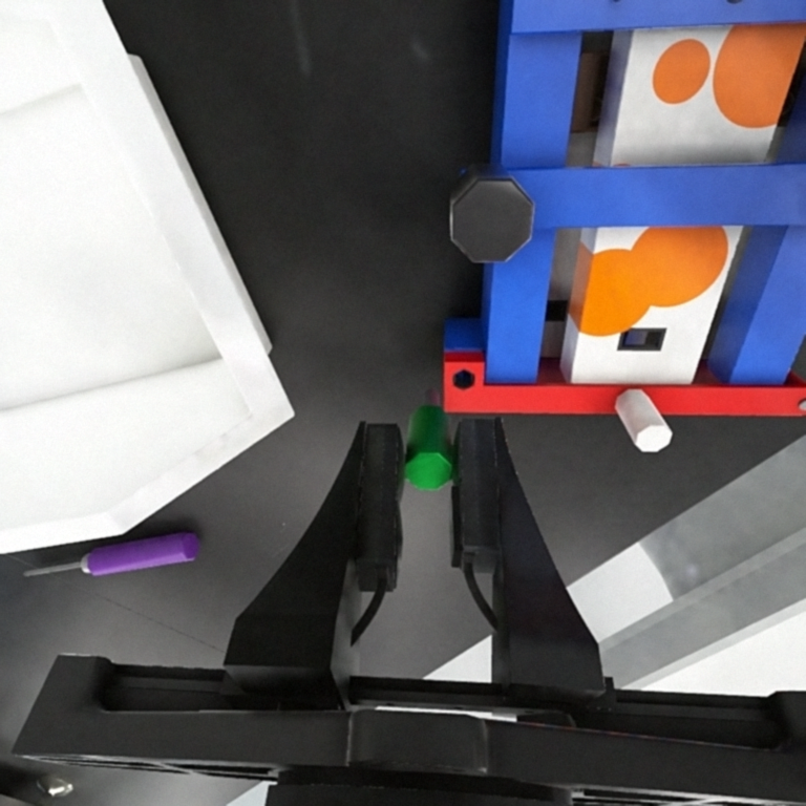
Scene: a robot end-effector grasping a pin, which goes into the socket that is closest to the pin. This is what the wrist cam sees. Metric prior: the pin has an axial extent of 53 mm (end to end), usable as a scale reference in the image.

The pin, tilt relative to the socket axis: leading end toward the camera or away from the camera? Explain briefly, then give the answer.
If it were straight, the pin would be seen about 31° from end-on
It's seen about 27° from end-on
Its rear end leans 31 - 27 = 4° toward the camera, so its leading end points away from the camera
Answer: Away

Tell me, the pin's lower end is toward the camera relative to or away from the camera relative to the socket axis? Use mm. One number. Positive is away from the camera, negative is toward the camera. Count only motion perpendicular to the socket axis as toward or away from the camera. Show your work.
Leading end at (431, 390), socket at (463, 379)
Gap along the axis ≈ 11.9 mm
Pushed straight in, it lands at (432, 375)
Its miss has a component of 4.0 px toward the camera
Scale that way ≈ 2.13 px/mm
Offset = 4.0 / 2.13 = 1.9 mm
Answer: -1.9

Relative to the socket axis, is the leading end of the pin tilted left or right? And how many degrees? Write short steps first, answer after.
Leading end at (431, 390)
50 mm back along its center line: (428, 466)
If it were straight, that would be at (427, 475)
The difference has a component of 1.6 px right
At about 3.32 px/mm, that's 1.6 / 3.32 = 0.5 mm
Its rear end leans asin(0.5 / 50) = 1° that way, so its leading end points left
Answer: Left, 1 degree

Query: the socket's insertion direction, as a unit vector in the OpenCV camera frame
[0.07, -0.53, 0.84]

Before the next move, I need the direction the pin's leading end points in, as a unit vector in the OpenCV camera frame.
[0.07, -0.48, 0.88]

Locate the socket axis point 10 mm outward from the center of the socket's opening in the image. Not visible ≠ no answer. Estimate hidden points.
(464, 392)
